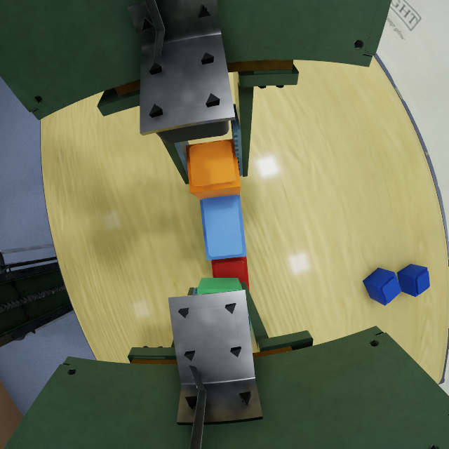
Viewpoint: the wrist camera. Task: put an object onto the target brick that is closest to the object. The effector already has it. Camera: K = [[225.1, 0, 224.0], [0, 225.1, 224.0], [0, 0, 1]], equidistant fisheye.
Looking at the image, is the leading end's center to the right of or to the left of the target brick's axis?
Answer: Left

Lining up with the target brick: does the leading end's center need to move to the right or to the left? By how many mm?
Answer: 7 mm right

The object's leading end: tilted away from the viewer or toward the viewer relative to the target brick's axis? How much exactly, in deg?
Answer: Hard to tell from this view: probably between 21.0° toward and 9.0° away. A closer look or another angle would help.

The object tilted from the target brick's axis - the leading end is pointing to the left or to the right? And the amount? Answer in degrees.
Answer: Hard to tell from this view: somewhere between 16.0° left and 13.0° right. I'd look again from closer, or from another side.

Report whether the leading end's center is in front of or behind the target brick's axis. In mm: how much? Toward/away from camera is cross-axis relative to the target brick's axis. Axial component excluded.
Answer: 17 mm behind

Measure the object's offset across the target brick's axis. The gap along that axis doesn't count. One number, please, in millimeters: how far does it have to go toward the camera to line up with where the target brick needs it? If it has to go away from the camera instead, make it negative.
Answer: +17 mm

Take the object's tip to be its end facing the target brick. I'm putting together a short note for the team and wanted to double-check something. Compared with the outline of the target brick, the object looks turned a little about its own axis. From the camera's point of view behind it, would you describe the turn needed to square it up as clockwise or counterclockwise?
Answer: Counterclockwise

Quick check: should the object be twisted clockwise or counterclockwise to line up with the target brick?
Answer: counterclockwise

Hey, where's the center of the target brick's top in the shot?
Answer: (230, 277)

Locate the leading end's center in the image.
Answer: (219, 295)

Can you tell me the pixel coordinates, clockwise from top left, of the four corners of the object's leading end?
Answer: (201, 277), (238, 277), (237, 311), (201, 311)

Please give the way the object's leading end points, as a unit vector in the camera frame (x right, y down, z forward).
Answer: [-0.02, 0.02, 1.00]

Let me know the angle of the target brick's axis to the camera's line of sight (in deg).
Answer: 13.1

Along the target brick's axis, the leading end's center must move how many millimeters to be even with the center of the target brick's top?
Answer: Unclear from nearly end-on: about 0 to 7 mm. A side view would settle it.

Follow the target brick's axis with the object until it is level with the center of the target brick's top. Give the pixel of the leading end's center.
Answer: (219, 294)
